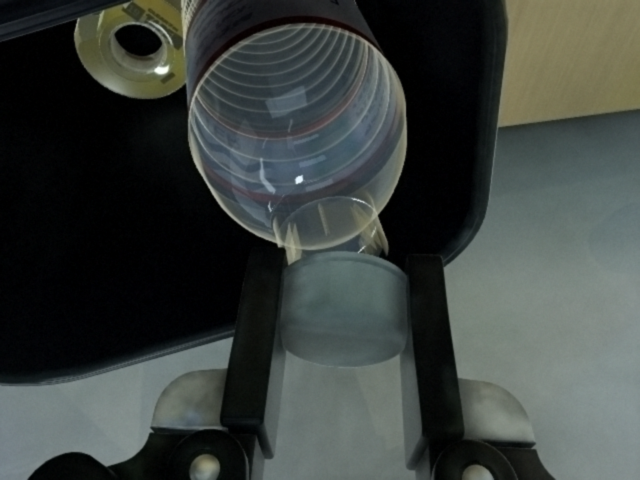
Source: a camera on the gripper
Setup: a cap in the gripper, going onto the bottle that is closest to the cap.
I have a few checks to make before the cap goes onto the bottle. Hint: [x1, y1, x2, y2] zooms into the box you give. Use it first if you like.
[230, 180, 420, 370]
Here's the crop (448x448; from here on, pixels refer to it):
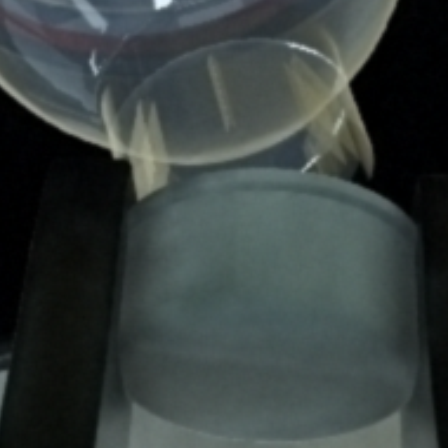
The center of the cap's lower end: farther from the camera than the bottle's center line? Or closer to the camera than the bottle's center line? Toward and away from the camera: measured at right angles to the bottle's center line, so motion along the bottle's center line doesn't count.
closer
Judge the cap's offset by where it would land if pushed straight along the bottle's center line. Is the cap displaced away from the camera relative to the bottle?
No
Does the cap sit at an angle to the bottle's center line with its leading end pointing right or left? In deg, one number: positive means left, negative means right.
-15
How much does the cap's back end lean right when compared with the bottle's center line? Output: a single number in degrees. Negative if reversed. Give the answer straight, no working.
-15
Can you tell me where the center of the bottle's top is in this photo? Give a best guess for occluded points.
(251, 192)
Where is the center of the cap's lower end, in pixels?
(267, 260)
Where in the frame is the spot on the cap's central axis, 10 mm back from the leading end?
(264, 358)
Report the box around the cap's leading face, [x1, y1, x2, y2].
[109, 166, 428, 336]
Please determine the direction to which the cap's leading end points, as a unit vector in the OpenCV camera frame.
[0.06, -0.79, 0.61]
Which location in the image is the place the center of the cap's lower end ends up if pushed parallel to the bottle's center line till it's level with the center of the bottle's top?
(245, 181)
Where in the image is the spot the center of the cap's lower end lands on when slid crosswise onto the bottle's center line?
(273, 271)
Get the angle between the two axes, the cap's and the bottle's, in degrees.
15 deg
